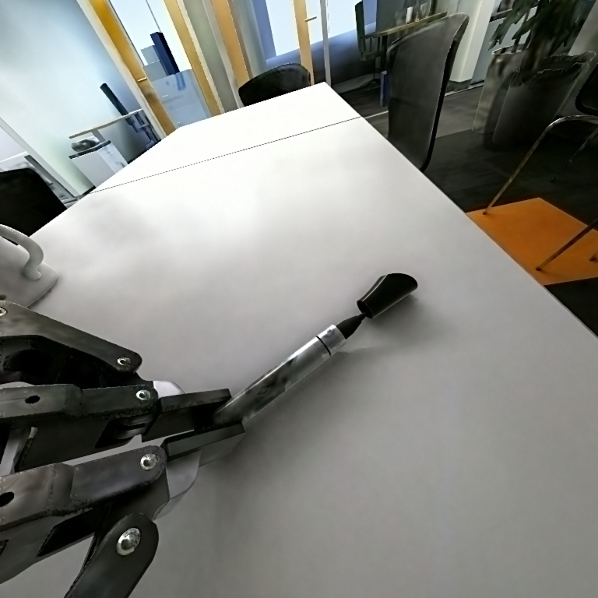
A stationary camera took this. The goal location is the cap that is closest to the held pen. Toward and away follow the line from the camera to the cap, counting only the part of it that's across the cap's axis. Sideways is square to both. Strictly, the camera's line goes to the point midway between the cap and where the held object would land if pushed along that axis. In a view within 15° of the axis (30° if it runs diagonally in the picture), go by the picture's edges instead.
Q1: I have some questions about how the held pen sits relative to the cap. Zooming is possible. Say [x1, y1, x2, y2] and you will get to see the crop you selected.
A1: [310, 270, 410, 370]
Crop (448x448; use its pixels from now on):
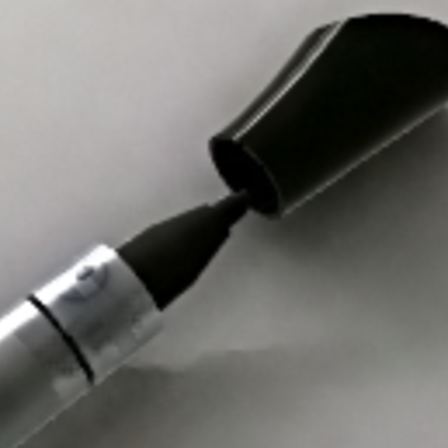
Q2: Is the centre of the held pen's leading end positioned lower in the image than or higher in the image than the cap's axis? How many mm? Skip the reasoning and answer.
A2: 2.4 mm lower
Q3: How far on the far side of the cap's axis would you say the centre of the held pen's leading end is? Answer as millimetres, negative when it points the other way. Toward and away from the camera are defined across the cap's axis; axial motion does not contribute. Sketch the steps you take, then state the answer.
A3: Leading end at (250, 194), cap at (245, 177)
Gap along the axis ≈ 2.7 mm
Pushed straight in, it lands at (263, 184)
Its miss has a component of 9.0 px nearer to the camera
Scale that way ≈ 2.77 px/mm
Offset = 9.0 / 2.77 = 3.2 mm
=> -3.2
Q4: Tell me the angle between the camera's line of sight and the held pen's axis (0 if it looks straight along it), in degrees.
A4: 65
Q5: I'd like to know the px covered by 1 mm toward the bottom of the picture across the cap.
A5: 6.7
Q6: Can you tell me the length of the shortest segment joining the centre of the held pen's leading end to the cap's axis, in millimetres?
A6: 4.1
